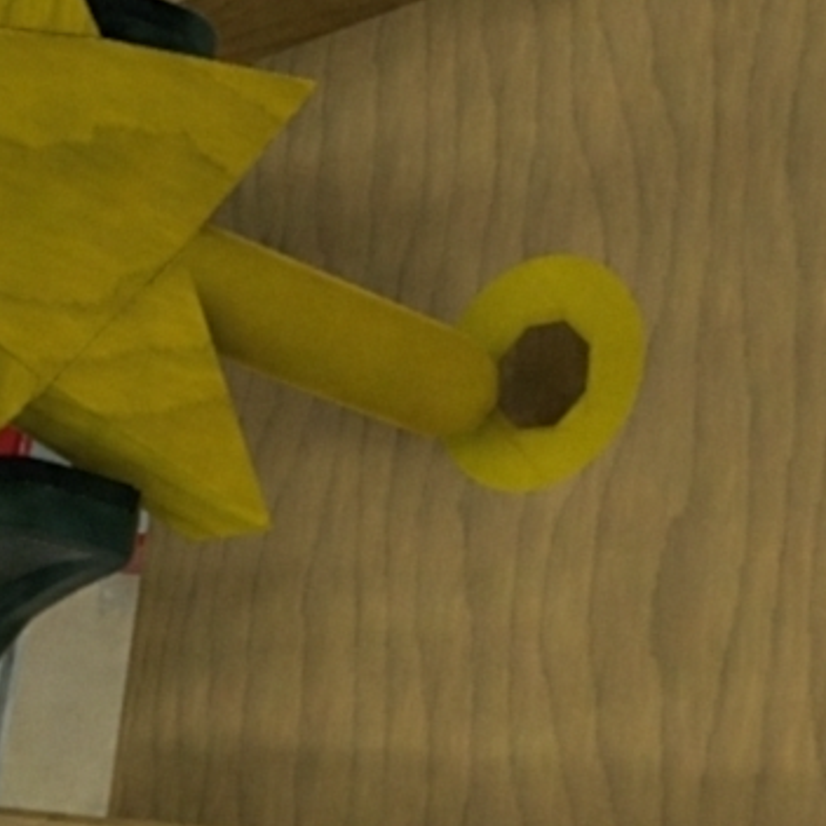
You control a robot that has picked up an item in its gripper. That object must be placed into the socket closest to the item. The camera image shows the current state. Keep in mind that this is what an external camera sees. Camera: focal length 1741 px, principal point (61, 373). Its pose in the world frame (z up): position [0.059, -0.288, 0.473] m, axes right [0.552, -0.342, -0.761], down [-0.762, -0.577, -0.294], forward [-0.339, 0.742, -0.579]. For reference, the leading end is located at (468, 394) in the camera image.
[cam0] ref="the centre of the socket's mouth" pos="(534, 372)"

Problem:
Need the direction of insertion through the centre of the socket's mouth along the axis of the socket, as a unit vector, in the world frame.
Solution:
[0.00, 0.00, -1.00]
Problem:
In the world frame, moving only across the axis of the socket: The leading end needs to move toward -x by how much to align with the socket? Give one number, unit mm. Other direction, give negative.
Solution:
-5.7
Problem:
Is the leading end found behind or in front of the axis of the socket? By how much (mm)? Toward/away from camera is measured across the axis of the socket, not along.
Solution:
4.3 mm behind
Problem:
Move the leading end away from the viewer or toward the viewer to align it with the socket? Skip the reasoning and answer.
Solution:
toward
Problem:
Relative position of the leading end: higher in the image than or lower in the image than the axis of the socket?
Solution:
lower
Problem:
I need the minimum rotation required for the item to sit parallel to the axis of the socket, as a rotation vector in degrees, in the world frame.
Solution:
[3, 3, 0]
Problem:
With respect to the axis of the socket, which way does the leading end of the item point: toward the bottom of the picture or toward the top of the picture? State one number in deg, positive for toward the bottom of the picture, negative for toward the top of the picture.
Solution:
-2.1
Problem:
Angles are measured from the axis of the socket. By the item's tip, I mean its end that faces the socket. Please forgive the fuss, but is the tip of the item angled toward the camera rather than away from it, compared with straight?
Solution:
Yes
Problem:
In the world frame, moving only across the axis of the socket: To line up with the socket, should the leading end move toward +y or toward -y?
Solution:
-y
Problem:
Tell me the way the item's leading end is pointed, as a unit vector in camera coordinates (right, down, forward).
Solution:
[0.81, 0.28, 0.52]
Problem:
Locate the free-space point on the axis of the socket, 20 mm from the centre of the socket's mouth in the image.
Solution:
(400, 307)
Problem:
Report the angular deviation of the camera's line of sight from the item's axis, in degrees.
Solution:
46.2
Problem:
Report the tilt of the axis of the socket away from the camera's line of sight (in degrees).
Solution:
40.7
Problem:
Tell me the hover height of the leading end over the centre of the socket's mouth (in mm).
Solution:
2.2
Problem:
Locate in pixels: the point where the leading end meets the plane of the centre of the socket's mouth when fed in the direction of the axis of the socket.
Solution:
(482, 400)
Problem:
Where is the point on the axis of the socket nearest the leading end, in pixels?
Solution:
(520, 365)
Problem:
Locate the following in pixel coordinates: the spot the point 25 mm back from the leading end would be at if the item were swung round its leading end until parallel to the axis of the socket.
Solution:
(295, 314)
